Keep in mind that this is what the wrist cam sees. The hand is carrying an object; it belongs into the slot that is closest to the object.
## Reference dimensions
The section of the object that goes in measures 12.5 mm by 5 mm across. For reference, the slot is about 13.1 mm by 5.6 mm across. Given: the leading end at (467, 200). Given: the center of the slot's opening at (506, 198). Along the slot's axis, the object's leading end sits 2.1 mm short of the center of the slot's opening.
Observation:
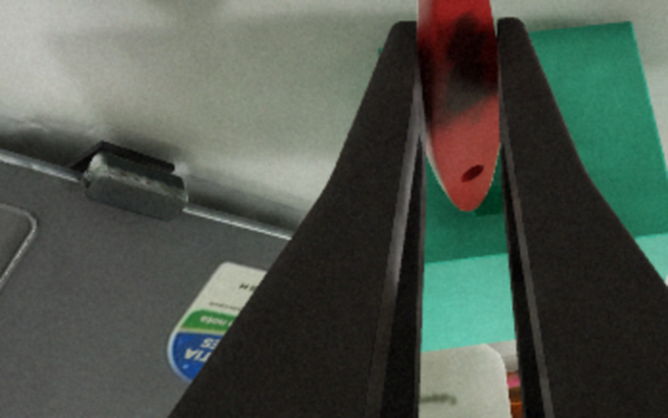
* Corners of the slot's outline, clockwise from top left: (468, 189), (540, 180), (544, 208), (472, 217)
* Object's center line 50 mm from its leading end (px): (455, 37)
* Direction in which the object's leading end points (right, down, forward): [-0.02, 0.51, 0.86]
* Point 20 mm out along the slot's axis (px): (505, 145)
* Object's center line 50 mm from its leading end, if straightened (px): (451, 39)
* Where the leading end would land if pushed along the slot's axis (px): (467, 205)
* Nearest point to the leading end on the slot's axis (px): (506, 193)
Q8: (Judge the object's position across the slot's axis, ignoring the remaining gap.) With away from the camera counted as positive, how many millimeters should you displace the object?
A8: 1 mm
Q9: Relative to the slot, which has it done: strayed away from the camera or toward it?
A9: toward
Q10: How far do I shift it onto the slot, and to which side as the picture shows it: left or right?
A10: 7 mm to the right
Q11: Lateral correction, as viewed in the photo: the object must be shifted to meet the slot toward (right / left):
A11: Right
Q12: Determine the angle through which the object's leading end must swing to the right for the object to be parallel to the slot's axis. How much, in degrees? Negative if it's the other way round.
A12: 1
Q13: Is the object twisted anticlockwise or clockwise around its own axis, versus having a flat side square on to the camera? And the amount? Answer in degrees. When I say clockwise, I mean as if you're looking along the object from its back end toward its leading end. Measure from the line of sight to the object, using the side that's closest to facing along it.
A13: Anticlockwise, 26°
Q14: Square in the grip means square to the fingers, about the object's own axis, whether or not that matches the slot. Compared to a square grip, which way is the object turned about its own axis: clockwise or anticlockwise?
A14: Anticlockwise
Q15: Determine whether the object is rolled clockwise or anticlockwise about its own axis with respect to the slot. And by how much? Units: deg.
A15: Anticlockwise, 24°
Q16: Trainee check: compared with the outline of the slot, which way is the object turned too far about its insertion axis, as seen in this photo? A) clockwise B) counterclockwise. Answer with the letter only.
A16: B
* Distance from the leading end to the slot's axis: 7 mm
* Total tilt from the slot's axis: 1°
